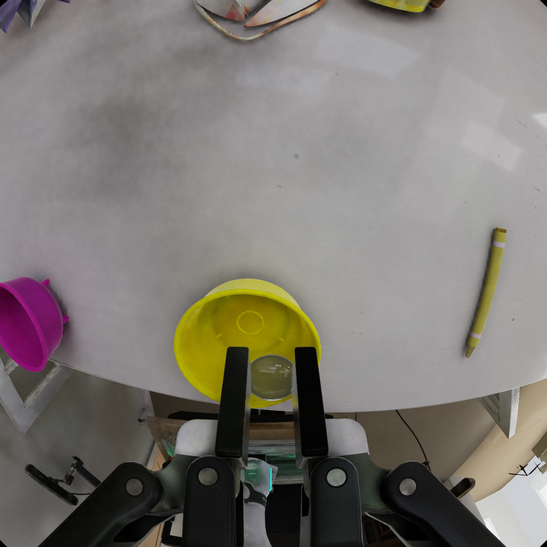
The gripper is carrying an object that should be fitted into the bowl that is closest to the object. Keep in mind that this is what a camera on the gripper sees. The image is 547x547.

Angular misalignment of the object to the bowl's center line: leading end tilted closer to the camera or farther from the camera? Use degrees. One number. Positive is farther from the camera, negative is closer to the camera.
10
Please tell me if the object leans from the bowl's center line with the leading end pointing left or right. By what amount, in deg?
right, 1 degree
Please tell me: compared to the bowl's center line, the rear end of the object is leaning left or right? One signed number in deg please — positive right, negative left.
-1
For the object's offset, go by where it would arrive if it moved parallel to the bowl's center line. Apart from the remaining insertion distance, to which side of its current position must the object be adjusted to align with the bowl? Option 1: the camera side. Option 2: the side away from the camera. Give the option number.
1
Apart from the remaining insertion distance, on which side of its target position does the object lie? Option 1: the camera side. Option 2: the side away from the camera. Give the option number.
2
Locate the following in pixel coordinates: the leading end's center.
(271, 374)
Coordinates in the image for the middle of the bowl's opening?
(246, 359)
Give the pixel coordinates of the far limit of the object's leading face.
(270, 394)
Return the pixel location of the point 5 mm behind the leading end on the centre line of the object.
(271, 381)
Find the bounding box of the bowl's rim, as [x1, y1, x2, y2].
[177, 294, 316, 406]
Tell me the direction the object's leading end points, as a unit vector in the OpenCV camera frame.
[-0.02, -0.14, 0.99]
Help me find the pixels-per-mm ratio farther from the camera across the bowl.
2.0
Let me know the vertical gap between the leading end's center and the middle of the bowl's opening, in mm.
6 mm
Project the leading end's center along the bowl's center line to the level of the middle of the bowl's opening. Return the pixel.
(271, 364)
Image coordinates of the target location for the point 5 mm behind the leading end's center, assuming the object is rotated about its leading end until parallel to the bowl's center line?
(271, 383)
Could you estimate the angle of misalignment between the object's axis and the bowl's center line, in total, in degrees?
10 degrees
